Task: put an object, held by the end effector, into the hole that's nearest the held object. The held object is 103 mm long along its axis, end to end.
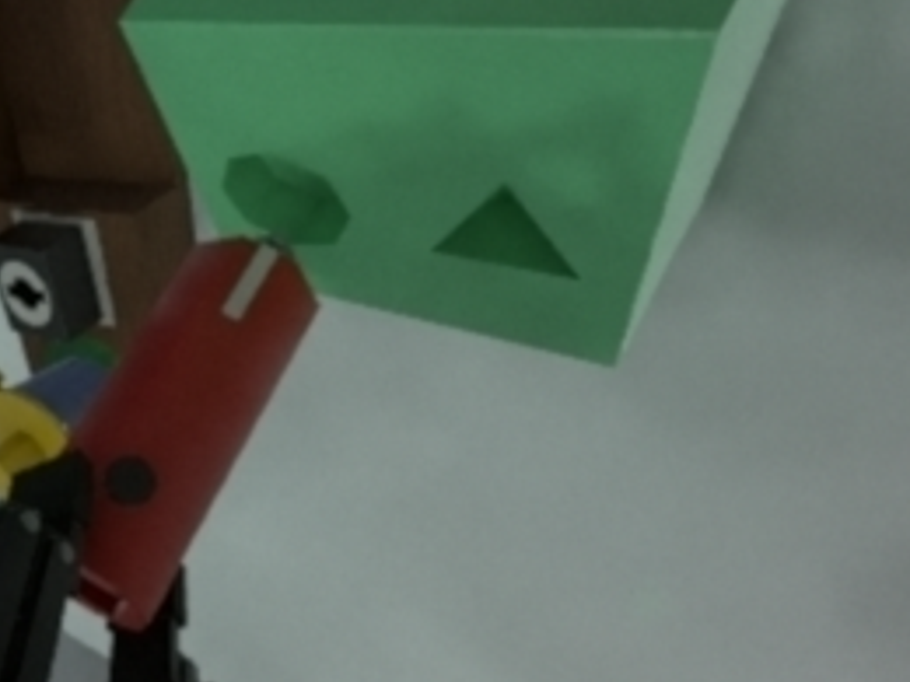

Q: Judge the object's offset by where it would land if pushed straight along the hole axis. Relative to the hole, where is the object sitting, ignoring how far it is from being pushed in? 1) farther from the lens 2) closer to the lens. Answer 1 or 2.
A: 2
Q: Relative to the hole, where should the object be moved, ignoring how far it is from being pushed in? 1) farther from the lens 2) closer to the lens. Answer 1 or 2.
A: 1
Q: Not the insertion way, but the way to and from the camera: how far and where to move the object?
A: 5.6 mm farther from the camera
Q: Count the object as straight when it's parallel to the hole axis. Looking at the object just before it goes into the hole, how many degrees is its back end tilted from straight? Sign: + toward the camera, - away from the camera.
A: +13.6°
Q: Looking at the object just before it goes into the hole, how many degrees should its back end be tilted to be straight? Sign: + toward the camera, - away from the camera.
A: -13.6°
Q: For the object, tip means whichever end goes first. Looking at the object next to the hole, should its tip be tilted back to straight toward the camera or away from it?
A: Its tip should be tilted back toward the camera.
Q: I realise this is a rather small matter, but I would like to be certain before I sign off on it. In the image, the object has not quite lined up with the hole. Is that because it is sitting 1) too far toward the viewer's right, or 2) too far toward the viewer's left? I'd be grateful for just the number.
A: 1
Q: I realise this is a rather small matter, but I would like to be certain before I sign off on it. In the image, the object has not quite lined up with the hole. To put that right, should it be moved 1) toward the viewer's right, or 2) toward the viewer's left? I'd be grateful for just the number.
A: 2
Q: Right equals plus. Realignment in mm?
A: -4.4 mm
